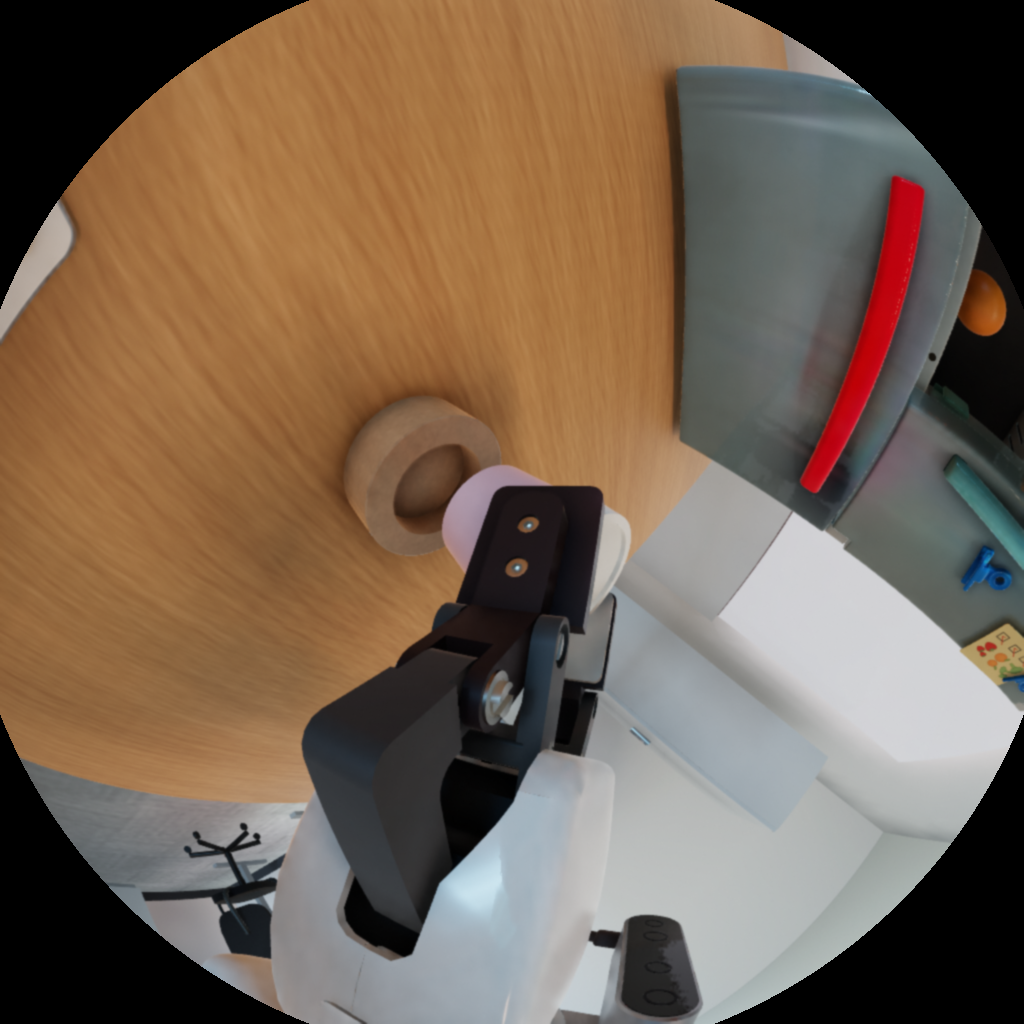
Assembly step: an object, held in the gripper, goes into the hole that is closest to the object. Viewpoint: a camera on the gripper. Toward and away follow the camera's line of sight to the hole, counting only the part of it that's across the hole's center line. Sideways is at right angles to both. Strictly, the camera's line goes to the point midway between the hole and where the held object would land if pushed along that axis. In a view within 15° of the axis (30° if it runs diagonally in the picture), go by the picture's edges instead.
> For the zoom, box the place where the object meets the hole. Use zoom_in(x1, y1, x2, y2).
zoom_in(350, 350, 570, 570)
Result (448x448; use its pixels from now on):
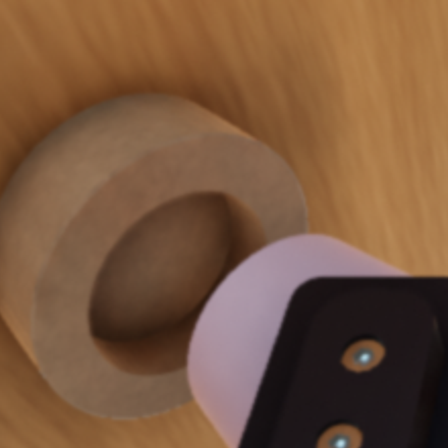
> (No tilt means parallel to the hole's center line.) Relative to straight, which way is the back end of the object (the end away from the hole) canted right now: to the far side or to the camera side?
Camera side
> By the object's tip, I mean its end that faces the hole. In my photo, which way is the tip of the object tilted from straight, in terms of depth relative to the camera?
Away from the camera
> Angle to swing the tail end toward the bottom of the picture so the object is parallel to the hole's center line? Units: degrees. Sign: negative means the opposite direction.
0
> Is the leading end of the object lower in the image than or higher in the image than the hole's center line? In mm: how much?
6.8 mm higher
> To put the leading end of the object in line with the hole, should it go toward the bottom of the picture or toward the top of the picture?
down
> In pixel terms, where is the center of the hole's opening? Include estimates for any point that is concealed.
(182, 288)
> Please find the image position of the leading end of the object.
(283, 335)
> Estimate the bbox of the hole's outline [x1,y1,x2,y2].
[88, 191, 267, 375]
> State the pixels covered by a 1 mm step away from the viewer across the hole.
3.0
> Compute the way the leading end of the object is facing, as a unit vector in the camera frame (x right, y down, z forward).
[-0.61, -0.48, 0.63]
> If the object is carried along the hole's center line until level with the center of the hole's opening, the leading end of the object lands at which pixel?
(196, 259)
